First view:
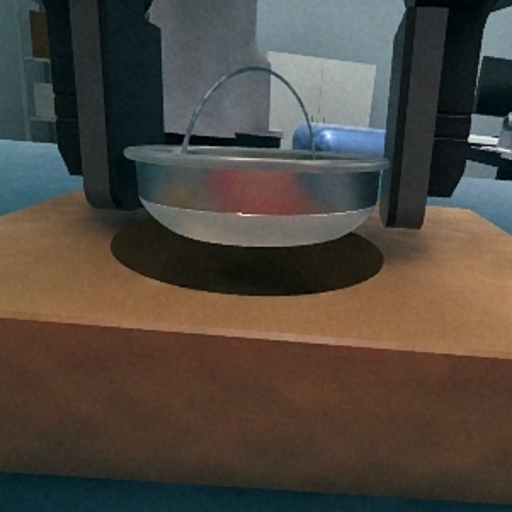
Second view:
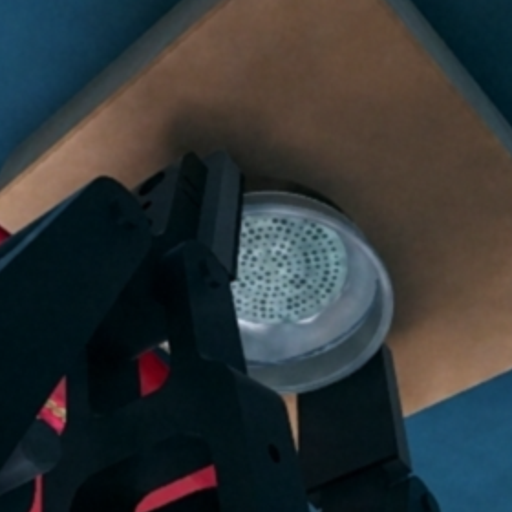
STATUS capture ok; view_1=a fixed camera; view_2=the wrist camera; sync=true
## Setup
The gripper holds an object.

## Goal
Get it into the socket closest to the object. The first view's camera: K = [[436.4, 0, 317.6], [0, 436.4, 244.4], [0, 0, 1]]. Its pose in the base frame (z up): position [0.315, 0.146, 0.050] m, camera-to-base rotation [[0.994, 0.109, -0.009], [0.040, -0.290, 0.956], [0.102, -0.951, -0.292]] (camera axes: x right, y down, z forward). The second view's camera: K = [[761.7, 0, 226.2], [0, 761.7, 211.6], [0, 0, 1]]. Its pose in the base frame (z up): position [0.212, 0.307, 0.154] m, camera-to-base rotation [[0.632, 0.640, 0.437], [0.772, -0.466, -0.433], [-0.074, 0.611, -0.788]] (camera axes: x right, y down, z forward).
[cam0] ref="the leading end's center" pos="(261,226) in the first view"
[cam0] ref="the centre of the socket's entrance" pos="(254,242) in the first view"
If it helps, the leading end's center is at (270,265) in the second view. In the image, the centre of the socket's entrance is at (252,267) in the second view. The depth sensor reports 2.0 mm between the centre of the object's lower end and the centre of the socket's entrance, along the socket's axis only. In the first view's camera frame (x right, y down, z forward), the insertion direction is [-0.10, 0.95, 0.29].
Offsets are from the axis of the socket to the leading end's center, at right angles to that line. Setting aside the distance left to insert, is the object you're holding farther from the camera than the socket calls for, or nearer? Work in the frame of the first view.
Farther

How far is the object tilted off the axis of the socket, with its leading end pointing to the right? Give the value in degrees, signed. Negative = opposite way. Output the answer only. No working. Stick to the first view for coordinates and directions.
3

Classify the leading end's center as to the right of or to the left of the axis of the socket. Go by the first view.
Right

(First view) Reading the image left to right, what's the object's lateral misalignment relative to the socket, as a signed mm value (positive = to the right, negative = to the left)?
+1.3 mm

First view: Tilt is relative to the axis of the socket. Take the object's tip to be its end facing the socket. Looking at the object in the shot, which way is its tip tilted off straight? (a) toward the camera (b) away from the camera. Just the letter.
a

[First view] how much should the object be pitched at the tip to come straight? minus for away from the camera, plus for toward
-4°

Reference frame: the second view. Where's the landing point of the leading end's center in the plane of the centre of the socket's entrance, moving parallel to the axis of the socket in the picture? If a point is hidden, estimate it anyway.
(270,259)

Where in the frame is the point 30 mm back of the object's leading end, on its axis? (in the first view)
(264,74)

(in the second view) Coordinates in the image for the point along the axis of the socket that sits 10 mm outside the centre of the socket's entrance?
(250,298)

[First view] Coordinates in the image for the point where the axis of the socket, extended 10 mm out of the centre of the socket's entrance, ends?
(257,192)

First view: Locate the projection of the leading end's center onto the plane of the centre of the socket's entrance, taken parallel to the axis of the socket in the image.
(260,235)

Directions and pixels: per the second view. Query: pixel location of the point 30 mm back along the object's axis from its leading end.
(267,360)

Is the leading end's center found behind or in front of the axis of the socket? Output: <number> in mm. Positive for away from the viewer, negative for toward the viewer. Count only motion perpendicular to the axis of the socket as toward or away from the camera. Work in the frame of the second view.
-2.7

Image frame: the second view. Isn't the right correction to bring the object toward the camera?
No
